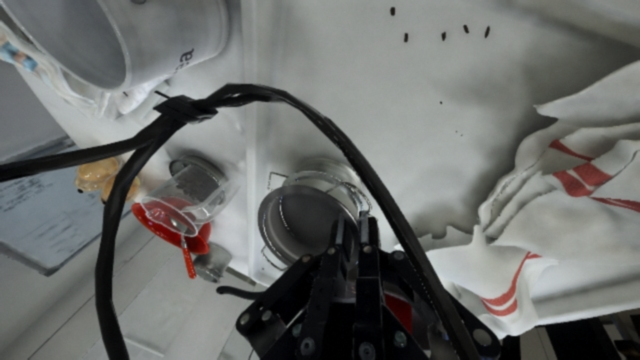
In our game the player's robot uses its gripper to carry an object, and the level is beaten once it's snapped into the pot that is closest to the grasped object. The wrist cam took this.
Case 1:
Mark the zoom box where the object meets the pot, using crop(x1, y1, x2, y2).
crop(270, 120, 420, 270)
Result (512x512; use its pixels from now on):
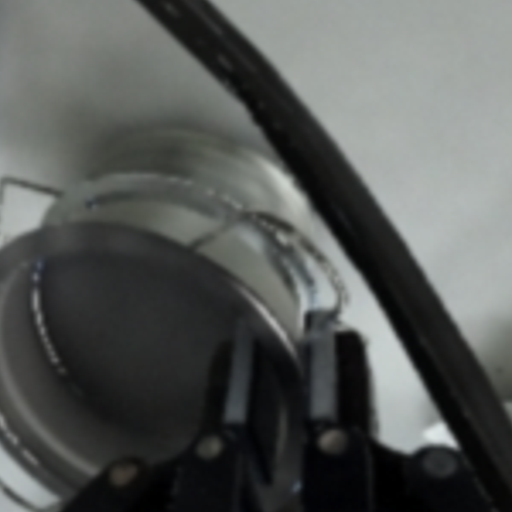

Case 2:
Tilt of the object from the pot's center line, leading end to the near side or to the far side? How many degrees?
16 deg to the far side

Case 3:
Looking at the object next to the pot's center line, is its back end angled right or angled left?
left

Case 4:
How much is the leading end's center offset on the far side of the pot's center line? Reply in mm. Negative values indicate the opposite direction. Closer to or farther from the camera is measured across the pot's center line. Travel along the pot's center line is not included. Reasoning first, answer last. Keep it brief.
Leading end at [161, 330], pot at [171, 289]
Gap along the axis ≈ 28.8 mm
Pushed straight in, it lands at [188, 260]
Its miss has a component of 33.4 px to the near side
Scale that way ≈ 1.91 px/mm
Offset = 33.4 / 1.91 = 17.5 mm
Final answer: -17.5

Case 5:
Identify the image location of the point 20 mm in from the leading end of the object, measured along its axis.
[137, 371]

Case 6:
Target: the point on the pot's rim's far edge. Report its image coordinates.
[145, 354]

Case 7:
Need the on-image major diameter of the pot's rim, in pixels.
258

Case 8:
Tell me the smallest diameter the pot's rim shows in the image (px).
159

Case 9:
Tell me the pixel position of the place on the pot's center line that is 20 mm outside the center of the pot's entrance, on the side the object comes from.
[152, 335]

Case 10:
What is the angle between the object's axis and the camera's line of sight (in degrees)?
40
